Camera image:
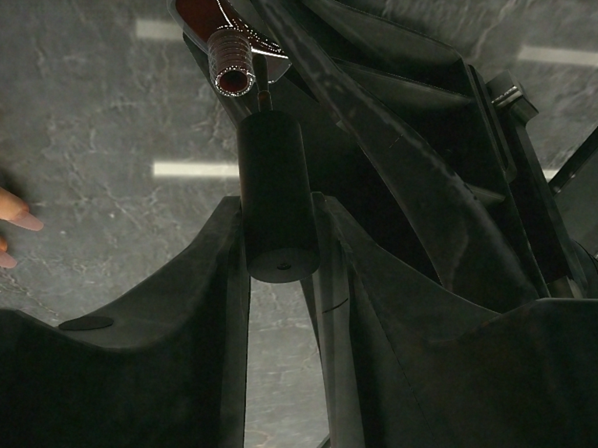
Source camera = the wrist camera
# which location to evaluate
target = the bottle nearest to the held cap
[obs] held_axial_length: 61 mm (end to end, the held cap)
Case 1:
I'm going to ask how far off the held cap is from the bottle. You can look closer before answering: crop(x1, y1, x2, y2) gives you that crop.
crop(150, 0, 340, 190)
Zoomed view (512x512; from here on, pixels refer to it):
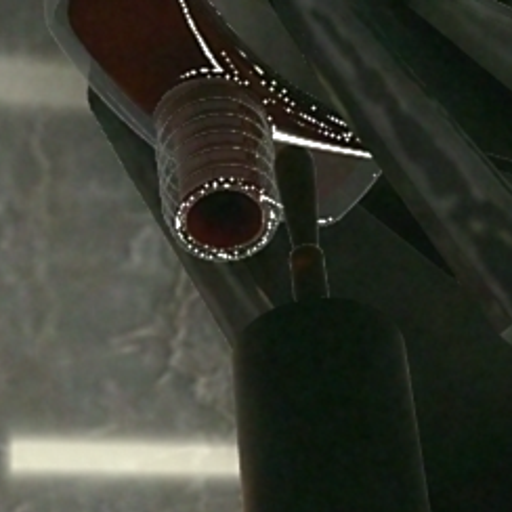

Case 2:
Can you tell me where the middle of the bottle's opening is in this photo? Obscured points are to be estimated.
[224, 220]

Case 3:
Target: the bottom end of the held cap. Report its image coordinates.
[292, 155]

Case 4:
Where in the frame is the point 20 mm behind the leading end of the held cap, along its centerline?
[311, 314]

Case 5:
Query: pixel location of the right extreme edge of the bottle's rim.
[262, 216]

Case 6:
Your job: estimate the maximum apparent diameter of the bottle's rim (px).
75

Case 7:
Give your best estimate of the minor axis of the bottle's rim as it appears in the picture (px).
56

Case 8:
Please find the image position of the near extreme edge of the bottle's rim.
[220, 191]

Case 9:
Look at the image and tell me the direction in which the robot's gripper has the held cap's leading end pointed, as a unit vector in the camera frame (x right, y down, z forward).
[-0.11, -0.84, 0.54]

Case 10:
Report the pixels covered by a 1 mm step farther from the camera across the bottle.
7.7

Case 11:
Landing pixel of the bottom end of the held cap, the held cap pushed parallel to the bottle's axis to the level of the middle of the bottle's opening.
[292, 153]

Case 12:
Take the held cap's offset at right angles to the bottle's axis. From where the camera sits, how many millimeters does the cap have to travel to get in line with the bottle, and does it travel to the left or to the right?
7 mm, to the left

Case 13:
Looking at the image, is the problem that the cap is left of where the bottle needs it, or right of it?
It's right of it.

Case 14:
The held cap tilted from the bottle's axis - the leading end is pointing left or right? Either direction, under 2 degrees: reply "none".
none

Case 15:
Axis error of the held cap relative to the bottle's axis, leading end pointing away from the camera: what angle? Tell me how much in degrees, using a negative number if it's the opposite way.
-1

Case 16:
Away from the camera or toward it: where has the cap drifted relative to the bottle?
Toward it

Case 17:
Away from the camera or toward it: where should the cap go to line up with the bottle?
Away from it
